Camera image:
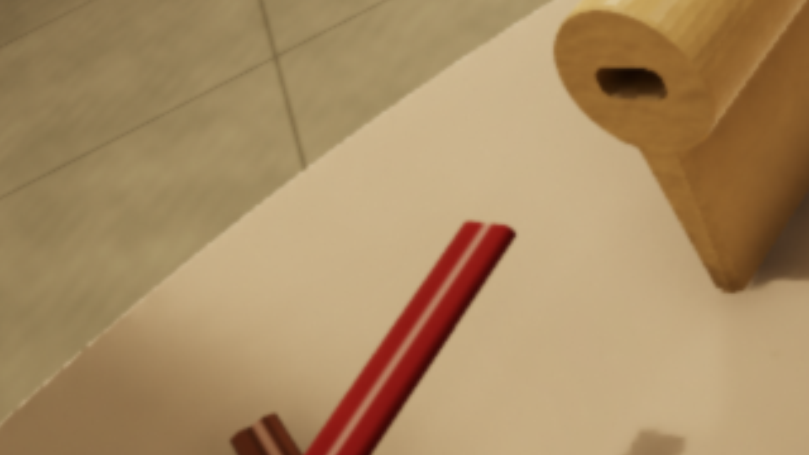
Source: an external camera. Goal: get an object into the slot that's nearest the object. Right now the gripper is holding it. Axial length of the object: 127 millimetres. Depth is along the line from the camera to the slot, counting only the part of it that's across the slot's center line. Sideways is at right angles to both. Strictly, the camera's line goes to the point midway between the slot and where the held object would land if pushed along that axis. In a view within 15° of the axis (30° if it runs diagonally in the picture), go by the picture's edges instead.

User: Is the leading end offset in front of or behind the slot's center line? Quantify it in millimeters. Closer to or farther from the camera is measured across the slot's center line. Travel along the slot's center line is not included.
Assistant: 1 mm in front
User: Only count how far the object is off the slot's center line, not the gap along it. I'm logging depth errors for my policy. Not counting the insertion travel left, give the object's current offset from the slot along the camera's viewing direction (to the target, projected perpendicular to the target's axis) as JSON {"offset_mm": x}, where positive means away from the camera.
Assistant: {"offset_mm": -1}
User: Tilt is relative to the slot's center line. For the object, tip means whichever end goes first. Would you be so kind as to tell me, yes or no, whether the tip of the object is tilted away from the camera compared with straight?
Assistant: No
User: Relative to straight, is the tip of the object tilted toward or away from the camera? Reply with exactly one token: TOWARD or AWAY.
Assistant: TOWARD
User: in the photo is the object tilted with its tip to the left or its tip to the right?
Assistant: left
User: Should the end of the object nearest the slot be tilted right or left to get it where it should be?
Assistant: right
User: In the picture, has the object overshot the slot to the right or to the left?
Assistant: It has overshot to the left.
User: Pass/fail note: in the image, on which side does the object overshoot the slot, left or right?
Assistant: Left
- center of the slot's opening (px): (630, 83)
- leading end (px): (489, 228)
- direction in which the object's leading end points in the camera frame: [0.47, -0.70, 0.54]
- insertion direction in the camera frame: [0.51, -0.62, 0.60]
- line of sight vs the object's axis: 64 deg
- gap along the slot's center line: 23 mm
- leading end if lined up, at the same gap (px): (501, 245)
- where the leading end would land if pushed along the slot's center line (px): (621, 68)
